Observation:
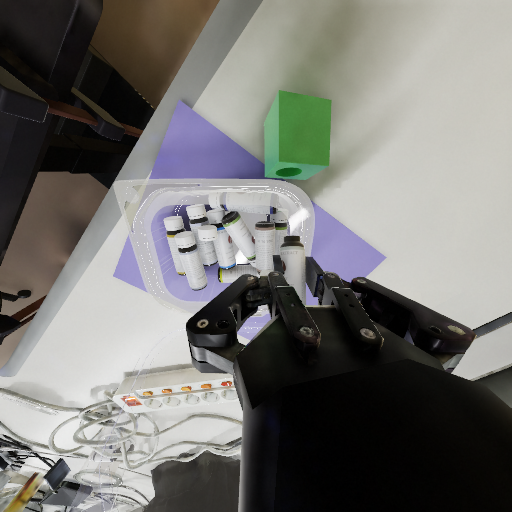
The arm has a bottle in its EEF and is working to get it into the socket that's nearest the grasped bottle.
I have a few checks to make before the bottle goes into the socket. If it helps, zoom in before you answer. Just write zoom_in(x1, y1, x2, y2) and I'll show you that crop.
zoom_in(200, 100, 410, 310)
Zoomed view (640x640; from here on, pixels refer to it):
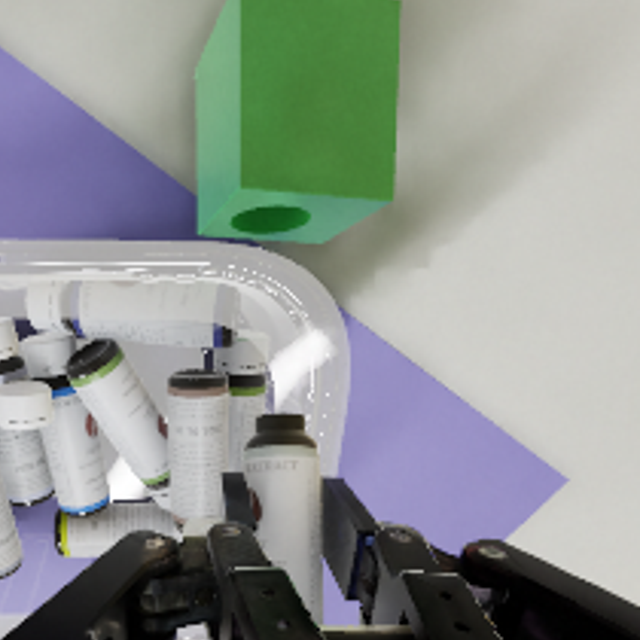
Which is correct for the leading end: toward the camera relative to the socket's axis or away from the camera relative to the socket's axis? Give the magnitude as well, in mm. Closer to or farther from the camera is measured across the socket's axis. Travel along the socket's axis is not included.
Unclear from this view: probably between 12.0 mm toward and 0.0 mm. I'd look again from closer, or from another side.
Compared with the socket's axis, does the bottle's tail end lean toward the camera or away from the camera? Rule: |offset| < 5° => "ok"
Toward
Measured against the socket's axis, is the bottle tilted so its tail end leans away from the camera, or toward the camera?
Toward
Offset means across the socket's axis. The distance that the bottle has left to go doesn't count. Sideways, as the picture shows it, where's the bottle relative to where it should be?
Too far right
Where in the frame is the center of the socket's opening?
(269,220)
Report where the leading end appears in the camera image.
(279,419)
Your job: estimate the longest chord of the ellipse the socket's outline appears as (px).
81 px
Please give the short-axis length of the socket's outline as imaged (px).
27 px
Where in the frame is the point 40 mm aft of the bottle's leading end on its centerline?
(281,545)
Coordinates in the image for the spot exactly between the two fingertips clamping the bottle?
(278,502)
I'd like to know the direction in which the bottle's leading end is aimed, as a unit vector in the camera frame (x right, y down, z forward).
[0.01, -0.99, 0.13]
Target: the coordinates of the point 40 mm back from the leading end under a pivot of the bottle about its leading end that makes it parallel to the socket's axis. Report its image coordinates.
(278,541)
